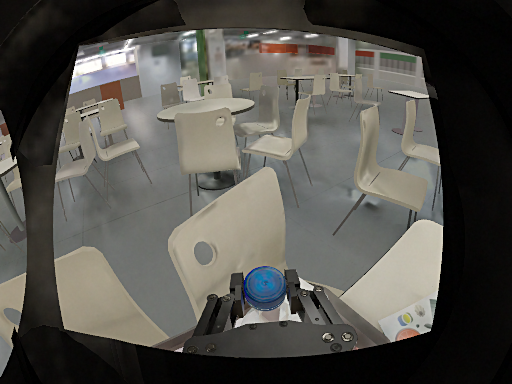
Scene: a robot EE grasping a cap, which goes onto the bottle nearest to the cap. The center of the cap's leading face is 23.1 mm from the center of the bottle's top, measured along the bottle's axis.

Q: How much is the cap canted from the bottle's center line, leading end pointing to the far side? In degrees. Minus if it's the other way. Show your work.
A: Leading end at [265, 293]
10 mm back along its center line: [265, 287]
If it were straight, that would be at [265, 285]
The difference has a component of 1.4 px to the near side
At about 1.08 px/mm, that's 1.4 / 1.08 = 1.3 mm
Its top leans asin(1.3 / 10) = 7° that way, so its leading end points to the far side
Answer: 7

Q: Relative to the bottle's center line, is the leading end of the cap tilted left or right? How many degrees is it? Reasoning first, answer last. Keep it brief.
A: Leading end at [265, 293]
10 mm back along its center line: [265, 287]
If it were straight, that would be at [265, 285]
The difference has a component of 0.0 px left
At about 1.36 px/mm, that's 0.0 / 1.36 = 0.0 mm
Its top leans asin(0.0 / 10) = 0° that way
Answer: 0°
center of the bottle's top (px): [273, 309]
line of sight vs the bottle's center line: 30°
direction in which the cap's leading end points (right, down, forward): [0.05, 0.77, 0.63]
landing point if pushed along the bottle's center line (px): [265, 308]
